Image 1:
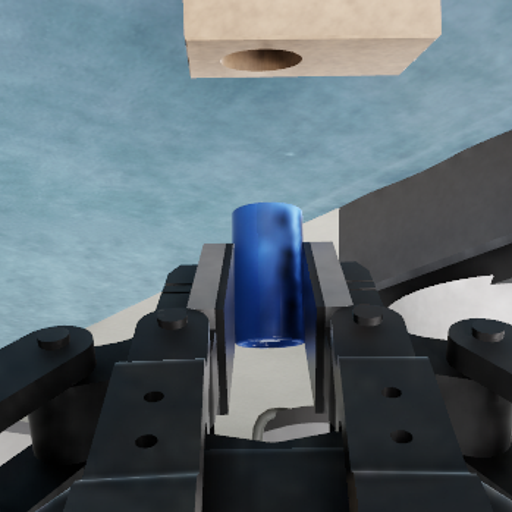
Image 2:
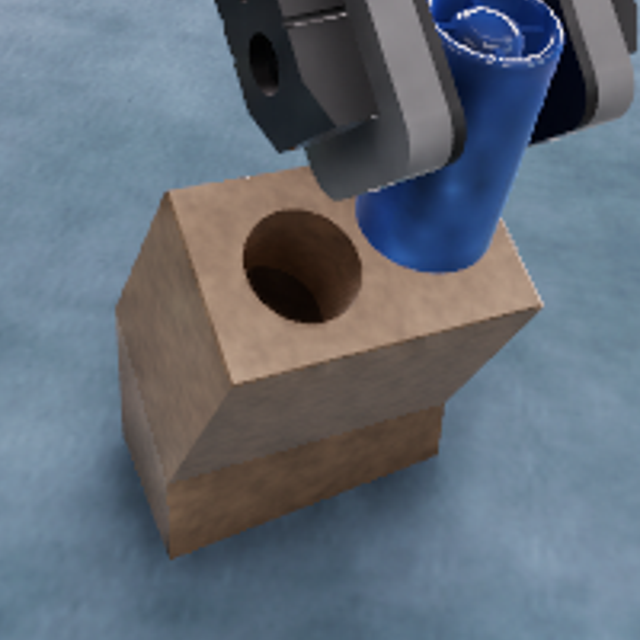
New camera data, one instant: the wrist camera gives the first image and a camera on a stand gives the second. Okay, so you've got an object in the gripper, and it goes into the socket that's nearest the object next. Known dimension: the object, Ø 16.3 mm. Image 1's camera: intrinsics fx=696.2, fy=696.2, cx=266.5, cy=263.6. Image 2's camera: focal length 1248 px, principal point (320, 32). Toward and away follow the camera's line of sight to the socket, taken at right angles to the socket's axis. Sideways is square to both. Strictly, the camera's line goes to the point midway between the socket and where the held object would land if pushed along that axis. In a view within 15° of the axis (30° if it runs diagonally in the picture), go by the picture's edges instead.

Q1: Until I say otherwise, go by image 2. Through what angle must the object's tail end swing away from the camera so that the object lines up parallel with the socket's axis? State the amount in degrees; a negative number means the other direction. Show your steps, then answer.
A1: If it were straight, the object would be seen about 37° from end-on
It's seen about 46° from end-on
Its tail end leans 46 - 37 = 9° away from the camera, so its leading end points toward the camera
=> -9
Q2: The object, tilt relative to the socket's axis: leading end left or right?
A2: right
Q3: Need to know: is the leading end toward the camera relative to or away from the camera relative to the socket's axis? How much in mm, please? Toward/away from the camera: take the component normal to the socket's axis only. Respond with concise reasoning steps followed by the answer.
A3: Image 2: leading end at (422, 220), socket at (303, 264)
Image 1: leading end at (266, 212), socket at (261, 60)
Let g be the gap along the axis, d the offset away from image 2's camera, and s the offset to the right in image 2
s ≈ 9.1 mm
In image 2 it looks 11.8 mm out along the axis: 0.53 g + 0.85 d - 0.04 s = 11.8
In image 1 it looks 33.5 mm out along the axis: 0.97 g - 0.14 d + 0.22 s = 33.5
Solving: g = 31.7 mm, d = -5.4 mm
=> toward, 5.4 mm
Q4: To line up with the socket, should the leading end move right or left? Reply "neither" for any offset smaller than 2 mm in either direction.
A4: left
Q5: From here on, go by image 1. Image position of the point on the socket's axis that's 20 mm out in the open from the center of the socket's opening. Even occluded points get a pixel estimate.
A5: (264, 154)
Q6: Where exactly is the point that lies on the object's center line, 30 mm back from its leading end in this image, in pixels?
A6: (270, 343)
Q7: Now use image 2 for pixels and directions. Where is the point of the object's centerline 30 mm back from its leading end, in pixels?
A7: (491, 19)
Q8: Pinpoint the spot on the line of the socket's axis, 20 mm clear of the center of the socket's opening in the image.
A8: (349, 193)
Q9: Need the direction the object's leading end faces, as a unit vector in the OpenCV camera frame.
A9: [-0.18, 0.77, 0.61]
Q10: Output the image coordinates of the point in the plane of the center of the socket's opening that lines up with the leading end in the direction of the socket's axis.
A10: (336, 333)
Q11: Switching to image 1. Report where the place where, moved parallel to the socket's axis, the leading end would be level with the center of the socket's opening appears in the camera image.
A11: (262, 73)
